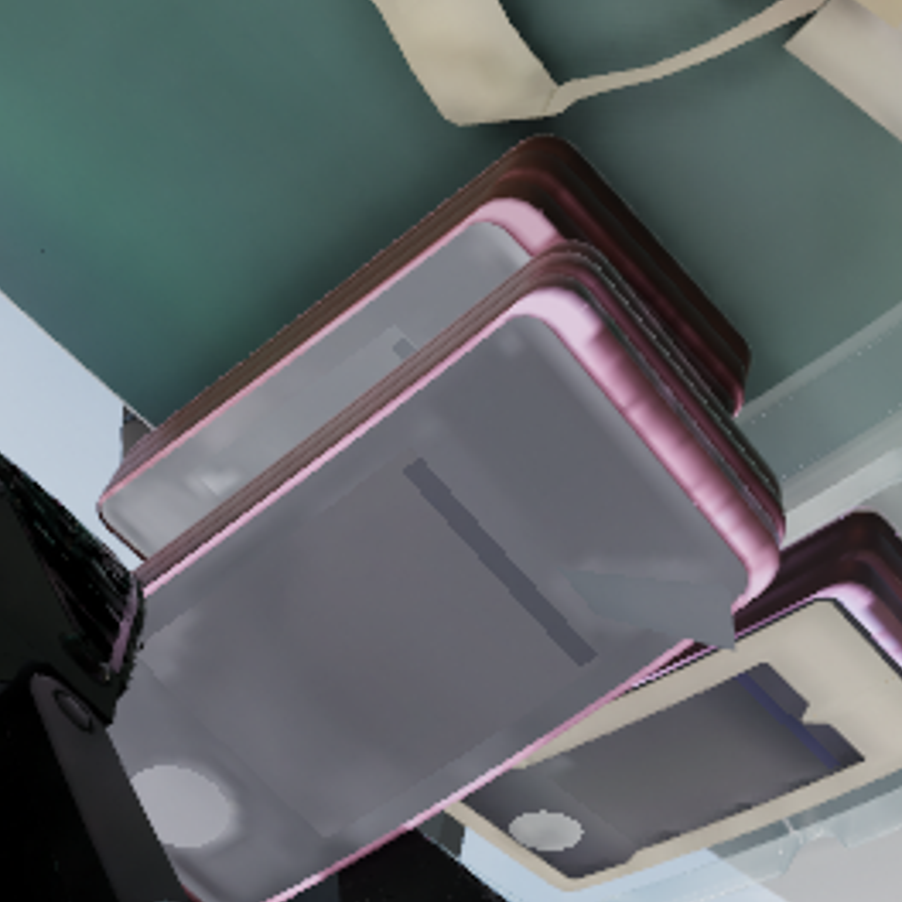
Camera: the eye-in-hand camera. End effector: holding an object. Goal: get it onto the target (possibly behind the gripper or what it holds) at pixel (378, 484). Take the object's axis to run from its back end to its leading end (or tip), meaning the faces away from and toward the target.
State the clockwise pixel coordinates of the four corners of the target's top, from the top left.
(78, 499), (516, 185), (745, 449), (283, 681)
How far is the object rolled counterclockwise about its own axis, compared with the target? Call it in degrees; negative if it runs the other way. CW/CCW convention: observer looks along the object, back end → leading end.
-1
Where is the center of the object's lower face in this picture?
(390, 593)
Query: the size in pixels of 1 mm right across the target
6.3
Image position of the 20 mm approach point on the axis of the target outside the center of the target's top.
(346, 570)
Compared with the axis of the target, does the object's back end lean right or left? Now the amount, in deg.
right, 5 degrees
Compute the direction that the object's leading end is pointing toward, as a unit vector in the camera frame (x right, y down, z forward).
[0.05, -0.11, 0.99]
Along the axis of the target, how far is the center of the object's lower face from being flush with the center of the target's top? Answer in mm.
20.8 mm
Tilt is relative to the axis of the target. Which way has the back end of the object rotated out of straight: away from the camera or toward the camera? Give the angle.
Toward the camera, 21°
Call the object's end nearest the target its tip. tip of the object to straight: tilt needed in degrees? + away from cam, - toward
-21°
